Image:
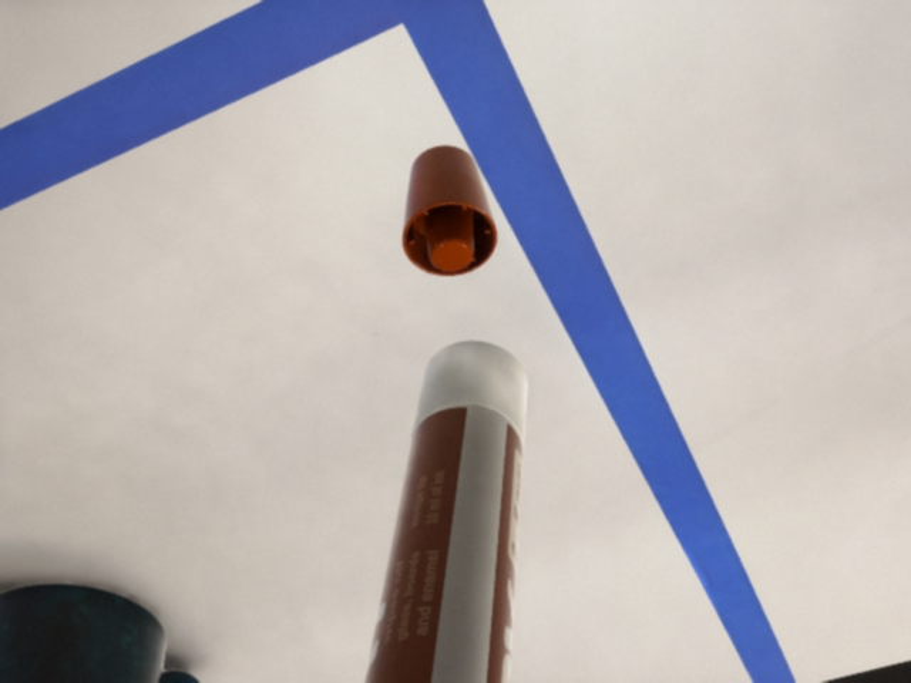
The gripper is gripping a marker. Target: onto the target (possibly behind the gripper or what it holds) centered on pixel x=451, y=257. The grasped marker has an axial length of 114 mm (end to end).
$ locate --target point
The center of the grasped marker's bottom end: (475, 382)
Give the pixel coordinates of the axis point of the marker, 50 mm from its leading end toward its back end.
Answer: (445, 620)
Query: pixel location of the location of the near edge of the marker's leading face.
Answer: (472, 339)
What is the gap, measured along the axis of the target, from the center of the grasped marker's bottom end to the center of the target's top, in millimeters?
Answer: 35.6 mm
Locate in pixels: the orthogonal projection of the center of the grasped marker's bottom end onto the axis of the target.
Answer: (462, 391)
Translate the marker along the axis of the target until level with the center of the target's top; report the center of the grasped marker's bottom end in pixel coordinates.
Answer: (462, 248)
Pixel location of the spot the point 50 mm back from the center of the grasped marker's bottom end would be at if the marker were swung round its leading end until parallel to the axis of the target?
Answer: (502, 654)
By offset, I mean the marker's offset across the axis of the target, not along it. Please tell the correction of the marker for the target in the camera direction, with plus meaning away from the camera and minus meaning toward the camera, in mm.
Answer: +2.0 mm
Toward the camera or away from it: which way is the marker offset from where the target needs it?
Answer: Toward
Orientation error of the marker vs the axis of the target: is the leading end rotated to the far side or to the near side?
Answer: Far side
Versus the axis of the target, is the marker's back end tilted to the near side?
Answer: Yes
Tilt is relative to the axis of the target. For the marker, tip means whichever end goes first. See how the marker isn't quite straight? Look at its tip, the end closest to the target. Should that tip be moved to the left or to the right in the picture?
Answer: Left
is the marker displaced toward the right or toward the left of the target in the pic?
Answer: toward the right
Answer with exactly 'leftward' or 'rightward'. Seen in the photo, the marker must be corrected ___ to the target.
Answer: leftward
